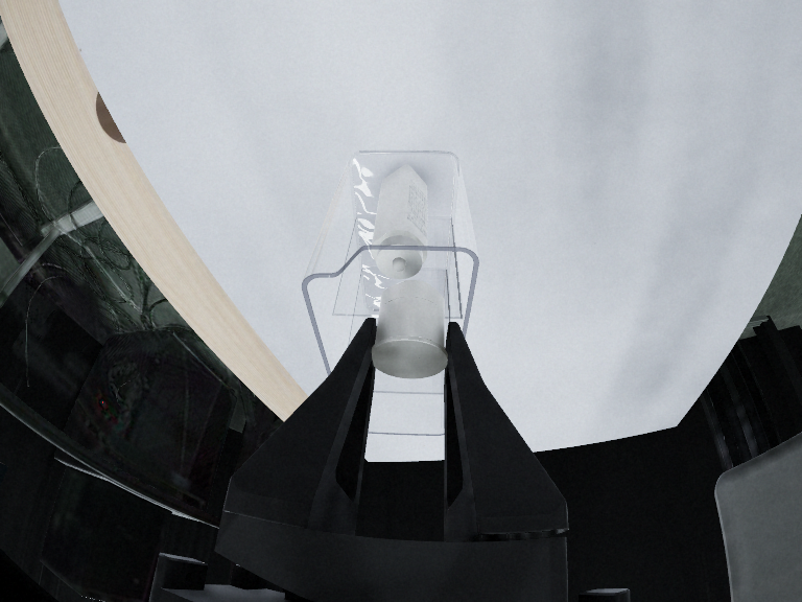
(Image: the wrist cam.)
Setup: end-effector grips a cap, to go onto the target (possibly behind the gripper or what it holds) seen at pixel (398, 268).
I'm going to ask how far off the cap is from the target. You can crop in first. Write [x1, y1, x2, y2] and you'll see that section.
[330, 240, 490, 400]
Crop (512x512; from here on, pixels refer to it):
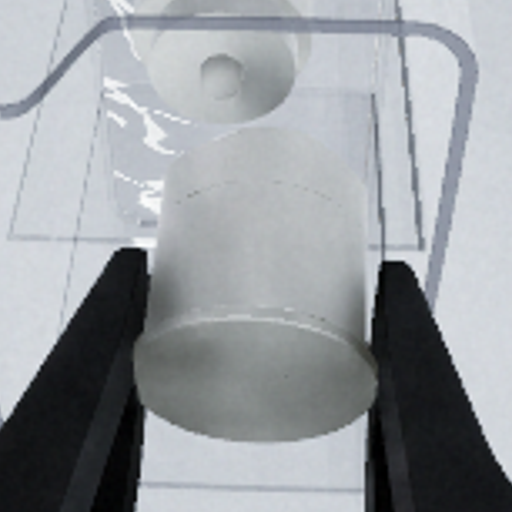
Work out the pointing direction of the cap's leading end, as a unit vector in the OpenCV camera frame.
[0.07, -0.78, 0.63]
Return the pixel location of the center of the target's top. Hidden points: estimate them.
[219, 90]
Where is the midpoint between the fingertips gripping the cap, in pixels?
[262, 285]
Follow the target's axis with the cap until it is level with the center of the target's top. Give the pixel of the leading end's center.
[267, 106]
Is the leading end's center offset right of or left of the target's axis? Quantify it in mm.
Right, 6.2 mm
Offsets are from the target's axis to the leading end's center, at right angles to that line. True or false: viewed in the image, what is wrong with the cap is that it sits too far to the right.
True
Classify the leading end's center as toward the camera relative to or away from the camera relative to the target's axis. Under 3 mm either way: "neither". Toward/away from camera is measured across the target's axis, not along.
neither
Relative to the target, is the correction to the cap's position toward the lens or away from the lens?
Toward the lens
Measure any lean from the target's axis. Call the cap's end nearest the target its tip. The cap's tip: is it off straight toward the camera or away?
Toward, by 4°.
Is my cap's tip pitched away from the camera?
No.
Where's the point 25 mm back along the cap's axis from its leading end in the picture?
[252, 377]
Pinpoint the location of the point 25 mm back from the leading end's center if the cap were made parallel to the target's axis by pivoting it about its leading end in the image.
[257, 368]
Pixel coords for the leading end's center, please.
[264, 194]
